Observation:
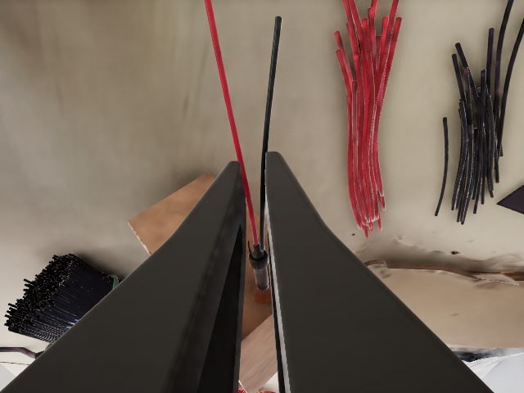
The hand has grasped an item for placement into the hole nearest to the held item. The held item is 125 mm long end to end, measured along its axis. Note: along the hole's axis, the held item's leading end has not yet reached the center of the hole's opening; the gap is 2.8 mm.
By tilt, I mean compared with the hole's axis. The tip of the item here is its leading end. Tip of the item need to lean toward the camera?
No

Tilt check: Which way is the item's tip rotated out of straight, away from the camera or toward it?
The tip is rotated 10.9° toward the camera.

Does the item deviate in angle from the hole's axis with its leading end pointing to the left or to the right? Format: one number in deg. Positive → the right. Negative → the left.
-2.6

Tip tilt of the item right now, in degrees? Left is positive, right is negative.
+2.6°

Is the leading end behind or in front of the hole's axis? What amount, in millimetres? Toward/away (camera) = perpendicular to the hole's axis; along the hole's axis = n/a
behind, 0.9 mm
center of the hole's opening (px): (264,294)
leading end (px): (263,287)
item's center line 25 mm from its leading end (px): (254,227)
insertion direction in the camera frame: [0.10, 0.67, 0.74]
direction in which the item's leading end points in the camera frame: [0.09, 0.80, 0.59]
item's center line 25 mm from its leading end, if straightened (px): (253,241)
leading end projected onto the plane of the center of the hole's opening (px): (264,291)
